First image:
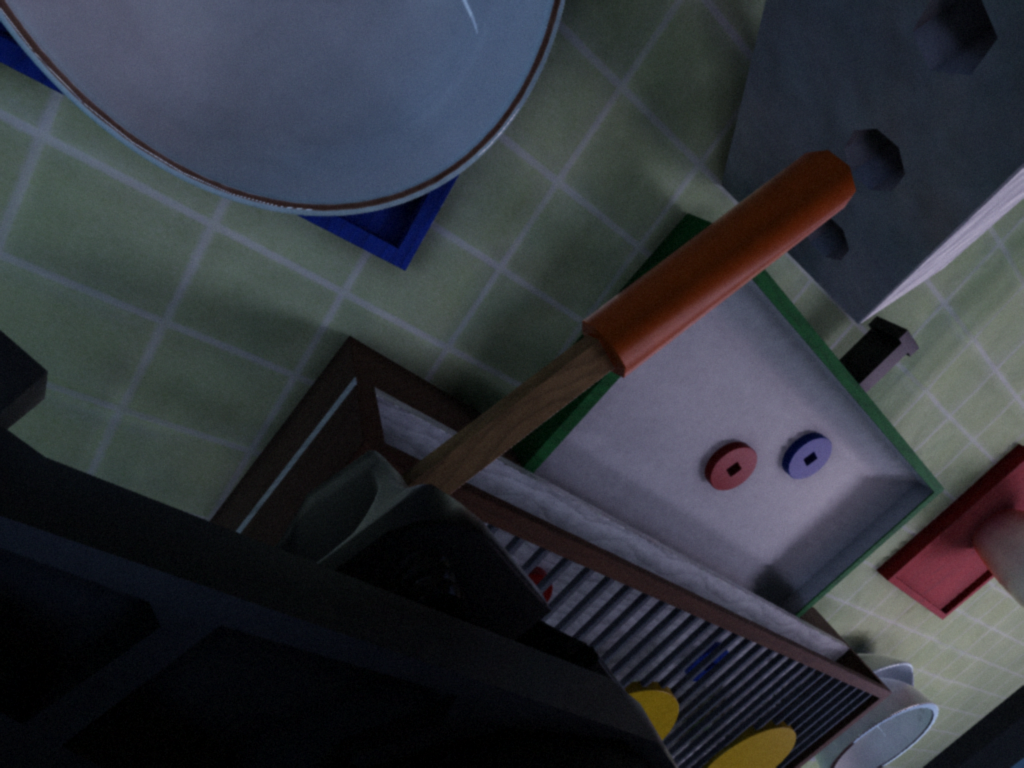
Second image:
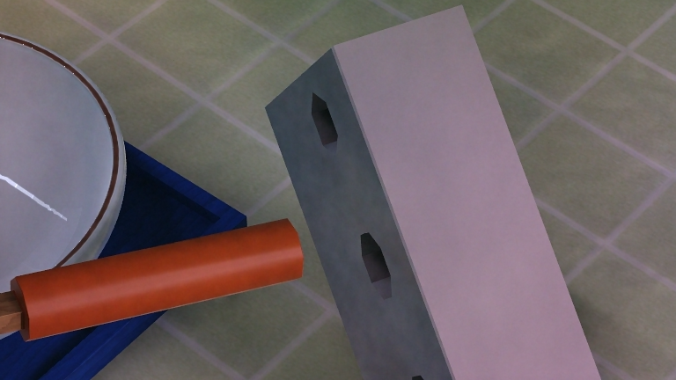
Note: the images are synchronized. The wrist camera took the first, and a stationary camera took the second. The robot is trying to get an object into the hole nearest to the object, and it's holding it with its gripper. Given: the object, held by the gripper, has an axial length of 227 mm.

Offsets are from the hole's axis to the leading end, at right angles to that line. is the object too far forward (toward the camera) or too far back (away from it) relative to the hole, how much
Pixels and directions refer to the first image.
too far forward, 11.3 mm

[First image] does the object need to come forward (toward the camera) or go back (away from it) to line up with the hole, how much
back, 11.3 mm

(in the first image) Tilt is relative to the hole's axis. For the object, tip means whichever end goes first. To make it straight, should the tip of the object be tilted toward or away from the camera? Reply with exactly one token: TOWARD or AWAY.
TOWARD

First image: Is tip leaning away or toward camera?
away

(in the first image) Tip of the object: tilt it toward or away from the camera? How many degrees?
Toward, 7.5°

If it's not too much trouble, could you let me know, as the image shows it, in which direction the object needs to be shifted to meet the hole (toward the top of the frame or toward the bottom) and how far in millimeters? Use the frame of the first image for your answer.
Toward the bottom of the frame, 2.9 mm

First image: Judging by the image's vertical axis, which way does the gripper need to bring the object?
Down

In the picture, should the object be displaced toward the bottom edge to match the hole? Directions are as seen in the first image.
Yes
